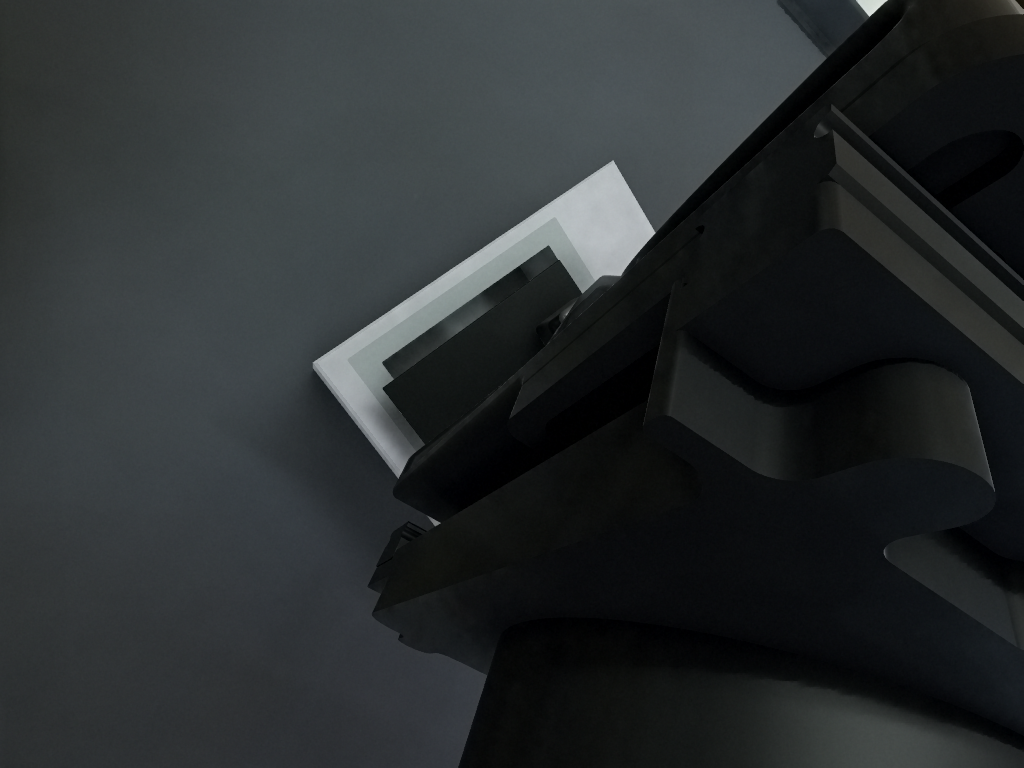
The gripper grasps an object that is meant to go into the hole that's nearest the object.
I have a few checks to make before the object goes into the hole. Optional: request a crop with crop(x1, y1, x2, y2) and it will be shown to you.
crop(320, 120, 840, 640)
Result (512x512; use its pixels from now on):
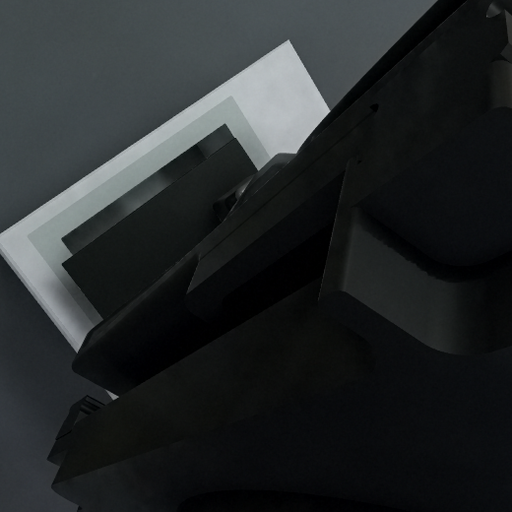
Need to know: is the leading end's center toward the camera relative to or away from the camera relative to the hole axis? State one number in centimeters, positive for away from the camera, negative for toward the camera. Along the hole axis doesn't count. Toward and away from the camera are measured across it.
-0.3
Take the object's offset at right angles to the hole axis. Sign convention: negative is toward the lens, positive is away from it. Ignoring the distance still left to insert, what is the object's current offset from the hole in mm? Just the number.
-3
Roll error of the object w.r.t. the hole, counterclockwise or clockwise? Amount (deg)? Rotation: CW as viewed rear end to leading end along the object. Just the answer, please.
0°
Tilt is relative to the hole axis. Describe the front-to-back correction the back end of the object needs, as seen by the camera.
Leaning away from the camera
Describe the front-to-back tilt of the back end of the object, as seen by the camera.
Leaning toward the camera
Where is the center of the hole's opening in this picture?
x=196, y=250
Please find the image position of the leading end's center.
x=204, y=272
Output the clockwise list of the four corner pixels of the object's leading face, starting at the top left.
x=60, y=264, x=233, y=138, x=329, y=279, x=174, y=412
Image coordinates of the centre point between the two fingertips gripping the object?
x=313, y=195
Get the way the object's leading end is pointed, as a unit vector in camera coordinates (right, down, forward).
[-0.27, 0.01, 0.96]
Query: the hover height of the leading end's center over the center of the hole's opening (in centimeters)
1.5 cm
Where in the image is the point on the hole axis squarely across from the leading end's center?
x=212, y=249
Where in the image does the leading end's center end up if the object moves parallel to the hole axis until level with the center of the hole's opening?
x=189, y=271
